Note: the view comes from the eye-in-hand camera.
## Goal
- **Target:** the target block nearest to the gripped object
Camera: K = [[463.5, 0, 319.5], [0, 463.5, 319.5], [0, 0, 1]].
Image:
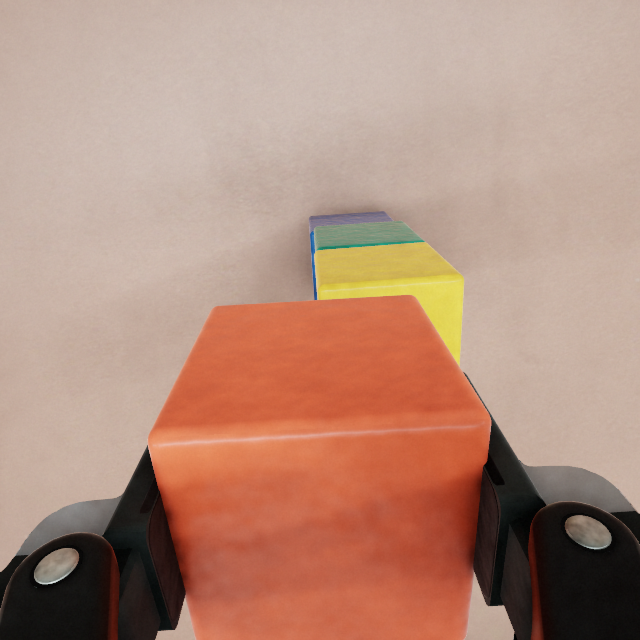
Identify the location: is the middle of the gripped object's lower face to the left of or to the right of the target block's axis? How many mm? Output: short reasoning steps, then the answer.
Leading end at (319, 387), target block at (392, 345)
Gap along the axis ≈ 42.5 mm
Pushed straight on, it lands at (314, 324)
Its miss has a component of 70.1 px to the left
Scale that way ≈ 2.84 px/mm
Offset = 70.1 / 2.84 = 24.7 mm
So: Left, 24.7 mm
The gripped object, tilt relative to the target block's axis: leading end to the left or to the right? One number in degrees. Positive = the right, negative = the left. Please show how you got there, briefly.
Leading end at (319, 387)
50 mm back along its center line: (327, 548)
If it were straight, that would be at (329, 545)
The difference has a component of 3.4 px to the left
At about 6.04 px/mm, that's 3.4 / 6.04 = 0.6 mm
Its rear end leans asin(0.6 / 50) = 1° that way, so its leading end points to the right
So: 1
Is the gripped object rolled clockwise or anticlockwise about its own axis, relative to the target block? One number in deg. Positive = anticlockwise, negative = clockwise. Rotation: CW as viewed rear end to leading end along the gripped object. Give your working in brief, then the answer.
Across its leading end, its midline runs from (224, 393) to (413, 381)
Matched to the target block, that would run from (225, 394) to (413, 380)
So it's rolled about 1° clockwise
So: -1
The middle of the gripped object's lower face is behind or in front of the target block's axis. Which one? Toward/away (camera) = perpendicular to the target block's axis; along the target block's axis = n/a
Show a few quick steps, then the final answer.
Leading end at (319, 387), target block at (392, 345)
Gap along the axis ≈ 42.5 mm
Pushed straight on, it lands at (314, 324)
Its miss has a component of 40.1 px toward the viewer
Scale that way ≈ 2.56 px/mm
Offset = 40.1 / 2.56 = 15.7 mm
So: In front
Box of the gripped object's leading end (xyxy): [211, 292, 416, 468]
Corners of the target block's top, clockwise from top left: (318, 287), (465, 276), (459, 397), (327, 408)
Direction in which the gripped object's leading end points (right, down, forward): [-0.03, -0.40, 0.92]
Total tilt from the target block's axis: 1°
